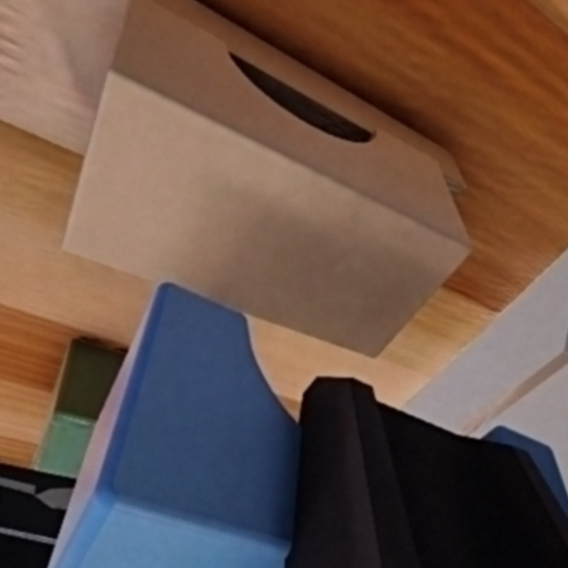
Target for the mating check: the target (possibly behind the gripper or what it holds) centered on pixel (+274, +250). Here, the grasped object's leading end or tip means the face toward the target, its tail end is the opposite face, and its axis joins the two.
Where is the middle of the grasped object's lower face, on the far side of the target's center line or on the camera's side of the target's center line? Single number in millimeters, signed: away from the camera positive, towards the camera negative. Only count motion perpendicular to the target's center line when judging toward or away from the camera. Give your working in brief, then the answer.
Leading end at [328, 433], target at [274, 250]
Gap along the axis ≈ 29.8 mm
Pushed straight on, it lands at [310, 298]
Its miss has a component of 51.5 px away from the camera
Scale that way ≈ 4.76 px/mm
Offset = 51.5 / 4.76 = 10.8 mm
=> 10.8

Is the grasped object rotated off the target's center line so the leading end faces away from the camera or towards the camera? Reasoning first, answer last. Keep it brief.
If it were straight, the grasped object would be seen about 54° from end-on
It's seen about 51° from end-on
Its tail end leans 54 - 51 = 3° towards the camera, so its leading end points away from the camera
=> away

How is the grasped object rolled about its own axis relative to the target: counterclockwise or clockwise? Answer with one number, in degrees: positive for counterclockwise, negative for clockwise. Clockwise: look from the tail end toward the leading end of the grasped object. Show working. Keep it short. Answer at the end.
Across its leading end, its midline runs from [124, 357] to [485, 491]
Matched to the target, that would run from [124, 358] to [486, 491]
So it's rolled about 0°
=> 0

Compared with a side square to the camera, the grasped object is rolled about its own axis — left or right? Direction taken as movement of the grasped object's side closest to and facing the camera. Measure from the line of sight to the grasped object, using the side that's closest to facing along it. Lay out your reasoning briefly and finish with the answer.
Across its leading end, its midline runs from [124, 357] to [485, 491]
Square to the camera, that would run from [124, 437] to [539, 428]
So it's rolled about 32° right
=> right
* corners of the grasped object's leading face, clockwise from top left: [160, 273], [554, 444], [429, 529], [96, 421]
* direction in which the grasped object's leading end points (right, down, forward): [0.02, -0.76, 0.65]
